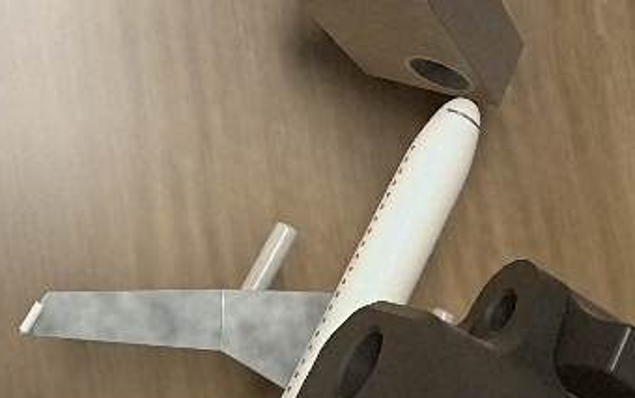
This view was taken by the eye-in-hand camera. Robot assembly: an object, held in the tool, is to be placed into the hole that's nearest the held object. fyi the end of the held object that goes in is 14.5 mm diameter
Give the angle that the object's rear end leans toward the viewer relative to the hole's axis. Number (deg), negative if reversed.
5

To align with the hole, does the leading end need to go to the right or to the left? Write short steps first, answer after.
Leading end at (469, 99), hole at (439, 74)
Gap along the axis ≈ 3.6 mm
Pushed straight in, it lands at (474, 86)
Its miss has a component of 37.4 px to the right
Scale that way ≈ 4.08 px/mm
Offset = 37.4 / 4.08 = 9.2 mm
Final answer: Left

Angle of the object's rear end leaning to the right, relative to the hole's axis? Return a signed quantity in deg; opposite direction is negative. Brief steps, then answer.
Leading end at (469, 99)
50 mm back along its center line: (378, 285)
If it were straight, that would be at (389, 291)
The difference has a component of 12.2 px to the left
At about 4.38 px/mm, that's 12.2 / 4.38 = 2.8 mm
Its rear end leans asin(2.8 / 50) = 3° that way, so its leading end points to the right
Final answer: -3

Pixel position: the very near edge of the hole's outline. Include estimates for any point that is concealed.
(442, 64)

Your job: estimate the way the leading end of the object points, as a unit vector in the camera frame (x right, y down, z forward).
[0.43, -0.85, 0.29]
